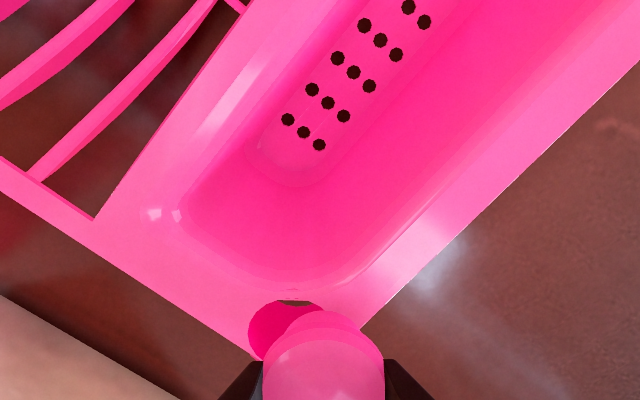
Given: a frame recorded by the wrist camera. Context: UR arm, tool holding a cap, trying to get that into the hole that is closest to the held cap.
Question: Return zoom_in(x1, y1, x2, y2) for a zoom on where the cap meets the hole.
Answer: zoom_in(160, 120, 440, 400)
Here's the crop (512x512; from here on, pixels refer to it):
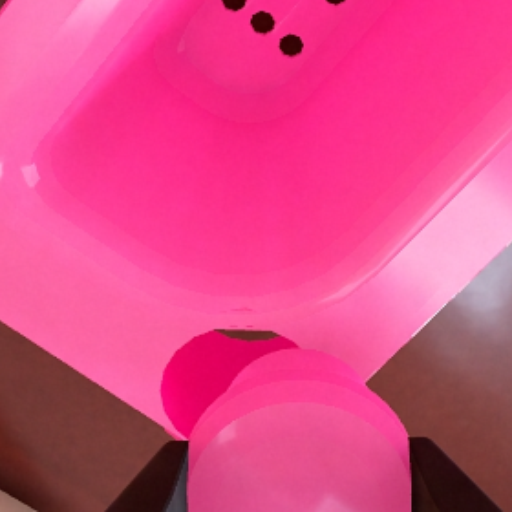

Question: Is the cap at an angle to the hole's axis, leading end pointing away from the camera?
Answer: yes

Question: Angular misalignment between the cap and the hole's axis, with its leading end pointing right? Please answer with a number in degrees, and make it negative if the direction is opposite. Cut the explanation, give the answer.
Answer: 0

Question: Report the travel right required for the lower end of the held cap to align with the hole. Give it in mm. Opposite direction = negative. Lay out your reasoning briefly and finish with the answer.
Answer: Leading end at (298, 420), hole at (242, 393)
Gap along the axis ≈ 5.7 mm
Pushed straight in, it lands at (297, 395)
Its miss has a component of 55.8 px right
Scale that way ≈ 6.76 px/mm
Offset = 55.8 / 6.76 = 8.3 mm
Final answer: -8.3

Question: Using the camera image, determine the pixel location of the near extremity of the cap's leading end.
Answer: (301, 348)

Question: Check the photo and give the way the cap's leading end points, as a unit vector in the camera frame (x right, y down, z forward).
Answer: [0.00, -0.20, 0.98]

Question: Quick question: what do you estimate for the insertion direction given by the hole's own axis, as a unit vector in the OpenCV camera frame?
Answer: [0.00, -0.36, 0.93]

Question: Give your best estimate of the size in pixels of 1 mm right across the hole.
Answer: 6.8

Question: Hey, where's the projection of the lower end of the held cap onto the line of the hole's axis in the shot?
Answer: (240, 418)
